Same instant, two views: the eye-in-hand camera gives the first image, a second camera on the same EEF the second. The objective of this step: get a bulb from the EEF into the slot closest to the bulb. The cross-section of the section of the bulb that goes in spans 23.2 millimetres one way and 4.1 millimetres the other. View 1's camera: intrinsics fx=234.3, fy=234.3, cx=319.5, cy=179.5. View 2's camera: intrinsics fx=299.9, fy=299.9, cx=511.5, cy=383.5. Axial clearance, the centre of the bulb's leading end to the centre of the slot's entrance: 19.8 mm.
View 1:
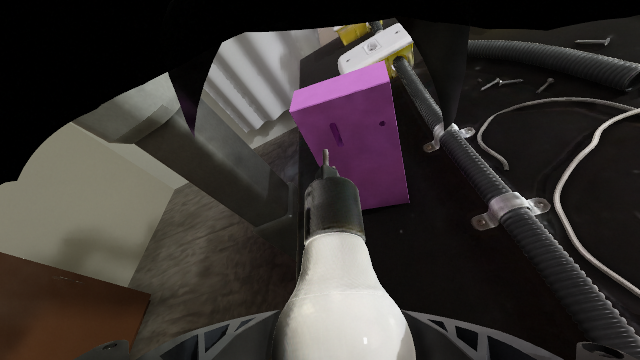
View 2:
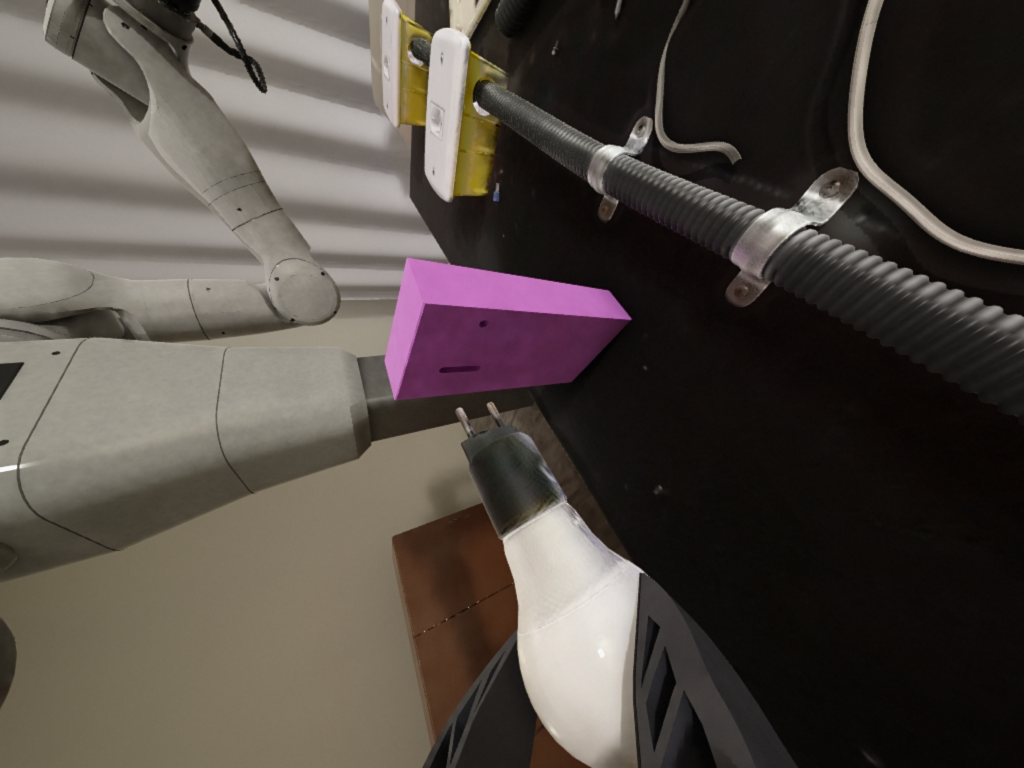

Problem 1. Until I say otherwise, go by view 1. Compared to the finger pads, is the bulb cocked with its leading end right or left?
Left
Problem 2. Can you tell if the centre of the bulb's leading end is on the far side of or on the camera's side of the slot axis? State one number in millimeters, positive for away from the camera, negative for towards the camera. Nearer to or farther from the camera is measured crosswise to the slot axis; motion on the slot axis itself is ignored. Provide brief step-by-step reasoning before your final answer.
View 1: leading end at [329, 159], slot at [336, 135]
View 2: leading end at [474, 406], slot at [460, 369]
Let g be the gap along the axis, d the offset away from view 1's camera, and s the offset to the right in view 1
s ≈ -4.9 mm
In view 1 it looks 16.6 mm out along the axis: 0.63 g + 0.77 d + 0.02 s = 16.6
In view 2 it looks -0.4 mm across the axis (right is positive): 0.63 d + 0.77 s = -0.4
Solving: g = 20.0 mm, d = 5.4 mm
So: 5.4
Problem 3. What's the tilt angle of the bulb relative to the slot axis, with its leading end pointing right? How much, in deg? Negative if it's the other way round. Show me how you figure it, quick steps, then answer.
Leading end at [329, 159]
50 mm back along its center line: [333, 222]
If it were straight, that would be at [326, 221]
The difference has a component of 7.2 px right
At about 1.74 px/mm, that's 7.2 / 1.74 = 4.1 mm
Its back end leans asin(4.1 / 50) = 5° that way, so its leading end points left
So: -5
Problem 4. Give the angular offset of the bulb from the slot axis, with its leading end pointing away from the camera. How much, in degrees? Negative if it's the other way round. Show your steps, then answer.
Leading end at [329, 159]
50 mm back along its center line: [333, 222]
If it were straight, that would be at [326, 221]
The difference has a component of 1.7 px away from the camera
At about 0.88 px/mm, that's 1.7 / 0.88 = 1.9 mm
Its back end leans asin(1.9 / 50) = 2° that way, so its leading end points towards the camera
So: -2
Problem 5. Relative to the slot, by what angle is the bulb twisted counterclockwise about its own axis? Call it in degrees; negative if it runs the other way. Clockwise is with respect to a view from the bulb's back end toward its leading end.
-2
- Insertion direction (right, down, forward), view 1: [0.06, -0.77, 0.64]
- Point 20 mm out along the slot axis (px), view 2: [473, 400]
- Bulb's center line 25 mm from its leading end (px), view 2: [495, 446]
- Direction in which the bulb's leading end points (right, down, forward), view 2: [-0.47, -0.76, 0.45]
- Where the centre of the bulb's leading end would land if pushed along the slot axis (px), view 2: [462, 376]
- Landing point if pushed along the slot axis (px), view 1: [330, 140]
